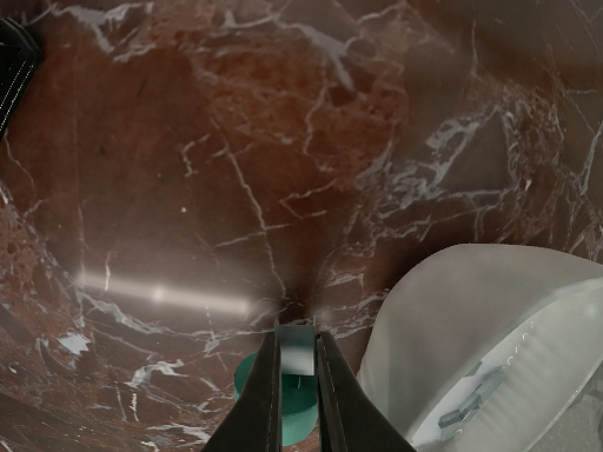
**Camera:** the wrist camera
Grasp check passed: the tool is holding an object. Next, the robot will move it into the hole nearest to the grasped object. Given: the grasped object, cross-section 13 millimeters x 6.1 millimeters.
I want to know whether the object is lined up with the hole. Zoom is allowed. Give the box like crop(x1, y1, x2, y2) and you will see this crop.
crop(210, 260, 350, 400)
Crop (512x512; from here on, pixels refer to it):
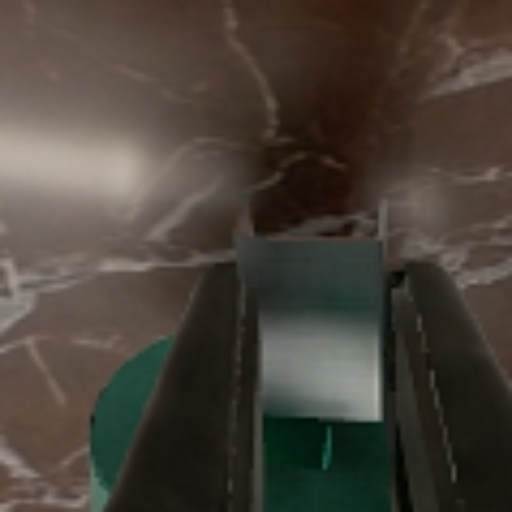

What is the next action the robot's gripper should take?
Tilt the object's back end 9° to the right, pivoting on its leading end. Roll it 2° anticlockwise, as seen from its back end. Move the object 6.0 mm to the left and 0.8 mm toward the viewer. Then push it straight in.

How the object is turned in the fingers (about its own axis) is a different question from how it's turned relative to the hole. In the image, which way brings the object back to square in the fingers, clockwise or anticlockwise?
anticlockwise

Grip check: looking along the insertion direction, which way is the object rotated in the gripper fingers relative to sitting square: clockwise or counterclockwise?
Clockwise

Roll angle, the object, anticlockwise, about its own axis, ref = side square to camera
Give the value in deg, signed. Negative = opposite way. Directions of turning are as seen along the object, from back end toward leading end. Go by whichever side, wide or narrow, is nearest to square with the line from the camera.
-8
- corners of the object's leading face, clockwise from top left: (262, 371), (389, 376), (385, 420), (253, 414)
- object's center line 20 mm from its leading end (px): (312, 245)
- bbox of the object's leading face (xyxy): [253, 371, 389, 420]
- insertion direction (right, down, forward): [-0.11, 0.93, 0.34]
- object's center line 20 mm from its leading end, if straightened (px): (346, 246)
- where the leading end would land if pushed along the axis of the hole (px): (316, 435)
